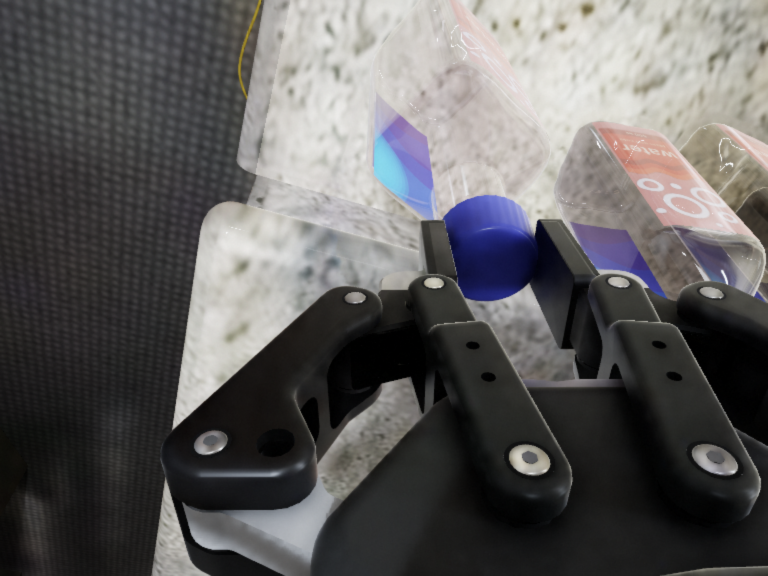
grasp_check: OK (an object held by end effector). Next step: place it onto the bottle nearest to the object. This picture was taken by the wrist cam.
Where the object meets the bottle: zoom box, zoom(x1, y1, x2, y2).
zoom(390, 160, 560, 330)
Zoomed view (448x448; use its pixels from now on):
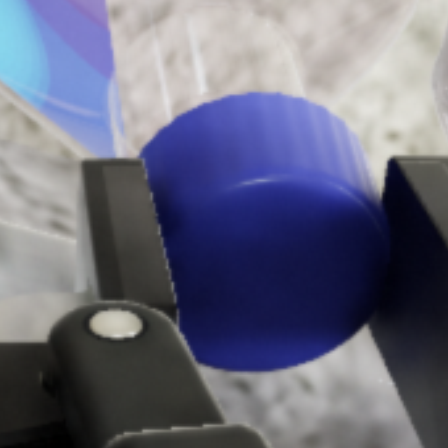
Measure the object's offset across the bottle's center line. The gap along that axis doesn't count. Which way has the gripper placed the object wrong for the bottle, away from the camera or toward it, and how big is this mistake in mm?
Away from the camera, 2.1 mm.
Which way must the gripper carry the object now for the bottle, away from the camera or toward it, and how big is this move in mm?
Toward the camera, 2.1 mm.
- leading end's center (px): (246, 200)
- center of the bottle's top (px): (221, 179)
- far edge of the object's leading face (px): (267, 293)
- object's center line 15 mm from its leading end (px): (263, 273)
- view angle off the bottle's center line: 35°
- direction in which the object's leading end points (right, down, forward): [0.00, -0.64, 0.77]
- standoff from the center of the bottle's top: 2.8 mm
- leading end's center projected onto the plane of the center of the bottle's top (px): (243, 187)
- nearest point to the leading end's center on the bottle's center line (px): (223, 191)
